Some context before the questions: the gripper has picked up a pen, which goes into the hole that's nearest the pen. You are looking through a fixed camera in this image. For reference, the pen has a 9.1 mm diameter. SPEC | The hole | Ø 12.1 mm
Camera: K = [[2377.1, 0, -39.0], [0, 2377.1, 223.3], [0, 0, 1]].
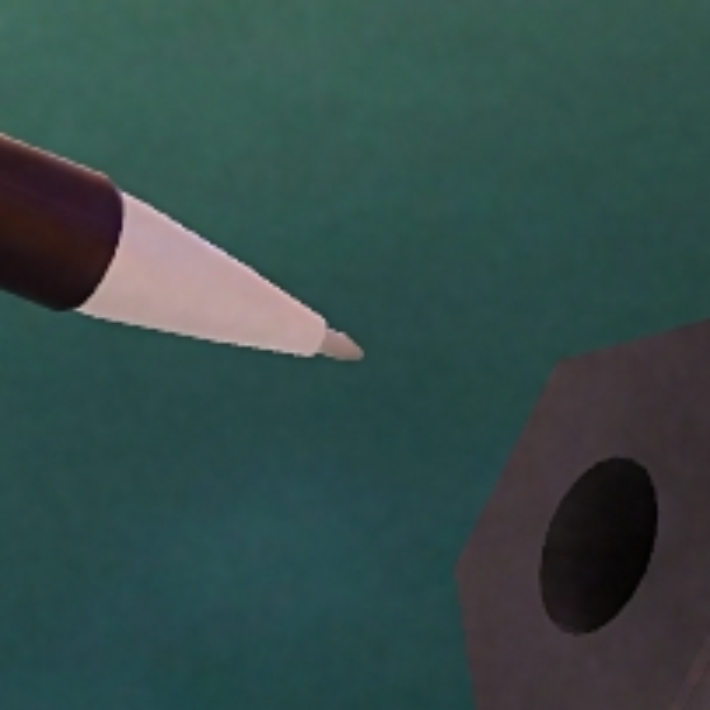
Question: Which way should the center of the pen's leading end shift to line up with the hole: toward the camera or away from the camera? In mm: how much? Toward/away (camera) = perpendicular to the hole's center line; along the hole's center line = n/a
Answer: 4.8 mm toward
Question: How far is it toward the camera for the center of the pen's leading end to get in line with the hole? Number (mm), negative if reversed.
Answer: 4.8
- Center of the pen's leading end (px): (360, 355)
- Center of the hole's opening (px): (596, 544)
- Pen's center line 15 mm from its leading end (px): (161, 276)
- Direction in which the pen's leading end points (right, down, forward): [0.89, 0.35, 0.29]
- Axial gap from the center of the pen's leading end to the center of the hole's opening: 18.3 mm
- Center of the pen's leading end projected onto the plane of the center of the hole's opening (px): (591, 445)
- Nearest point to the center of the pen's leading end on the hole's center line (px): (359, 454)
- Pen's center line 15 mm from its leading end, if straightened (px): (160, 276)
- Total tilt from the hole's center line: 0.7°
